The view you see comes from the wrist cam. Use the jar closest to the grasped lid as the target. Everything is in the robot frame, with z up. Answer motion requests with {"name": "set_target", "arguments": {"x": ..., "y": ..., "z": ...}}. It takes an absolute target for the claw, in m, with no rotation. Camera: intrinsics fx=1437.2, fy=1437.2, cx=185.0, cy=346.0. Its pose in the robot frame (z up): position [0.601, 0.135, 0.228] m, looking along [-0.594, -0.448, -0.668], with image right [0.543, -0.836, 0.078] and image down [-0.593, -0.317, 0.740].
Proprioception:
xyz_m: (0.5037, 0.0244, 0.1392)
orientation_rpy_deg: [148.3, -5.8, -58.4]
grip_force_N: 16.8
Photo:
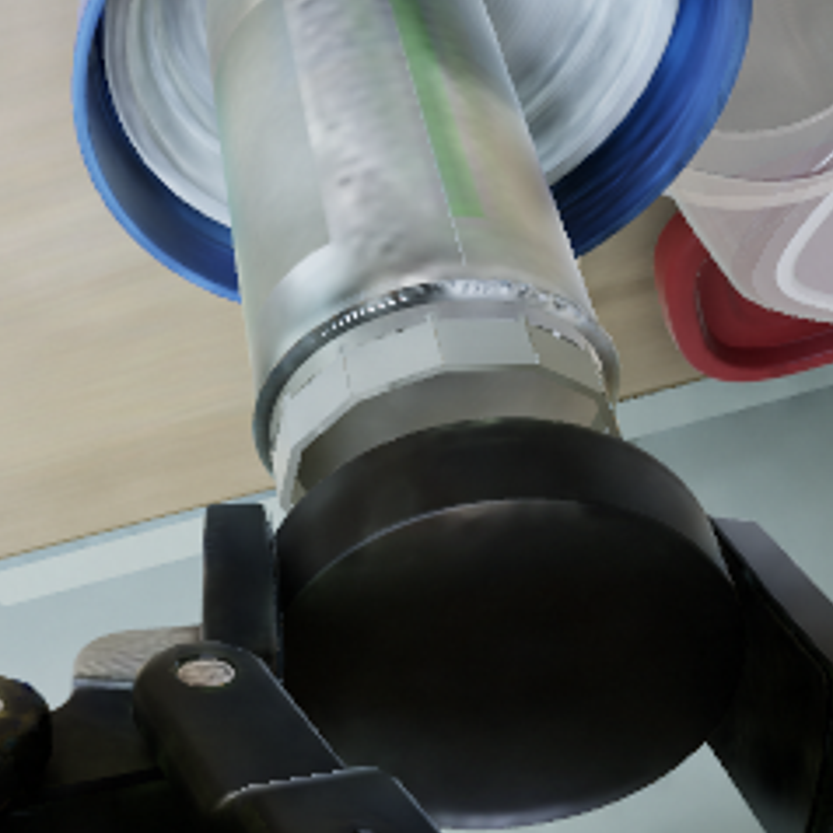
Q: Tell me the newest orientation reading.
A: [148.3, -5.8, -58.4]

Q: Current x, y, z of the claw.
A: (0.5037, 0.0244, 0.1392)

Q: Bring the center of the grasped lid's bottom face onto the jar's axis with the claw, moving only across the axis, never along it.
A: {"name": "set_target", "arguments": {"x": 0.4954, "y": 0.0153, "z": 0.1392}}
